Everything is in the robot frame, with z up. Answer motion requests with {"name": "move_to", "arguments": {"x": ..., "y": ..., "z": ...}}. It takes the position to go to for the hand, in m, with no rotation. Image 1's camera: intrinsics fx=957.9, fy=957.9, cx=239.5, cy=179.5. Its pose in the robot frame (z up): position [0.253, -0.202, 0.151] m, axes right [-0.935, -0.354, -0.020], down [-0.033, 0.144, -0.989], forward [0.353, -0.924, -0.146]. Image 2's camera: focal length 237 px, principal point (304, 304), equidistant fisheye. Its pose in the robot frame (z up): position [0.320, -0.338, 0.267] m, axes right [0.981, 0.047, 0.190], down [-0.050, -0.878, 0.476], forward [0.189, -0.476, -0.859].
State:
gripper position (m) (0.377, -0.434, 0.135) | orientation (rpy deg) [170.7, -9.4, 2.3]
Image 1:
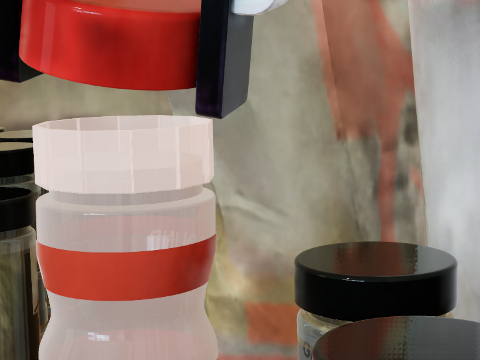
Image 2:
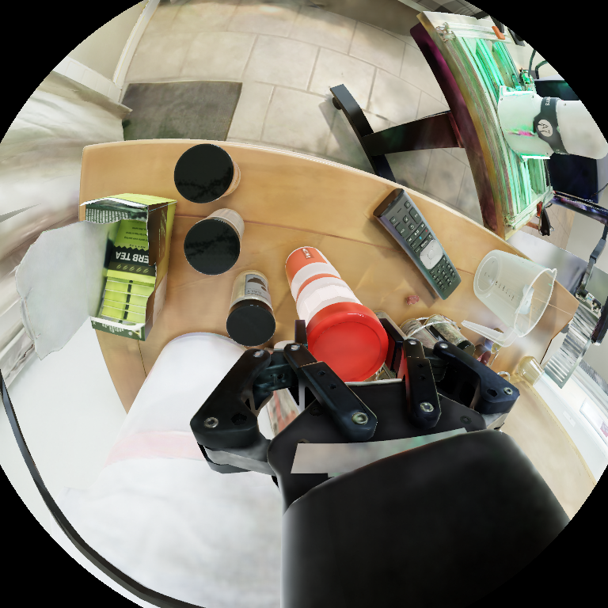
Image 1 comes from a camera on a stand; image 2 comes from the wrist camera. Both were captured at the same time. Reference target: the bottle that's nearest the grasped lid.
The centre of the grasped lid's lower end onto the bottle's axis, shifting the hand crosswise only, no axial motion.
{"name": "move_to", "arguments": {"x": 0.376, "y": -0.432, "z": 0.135}}
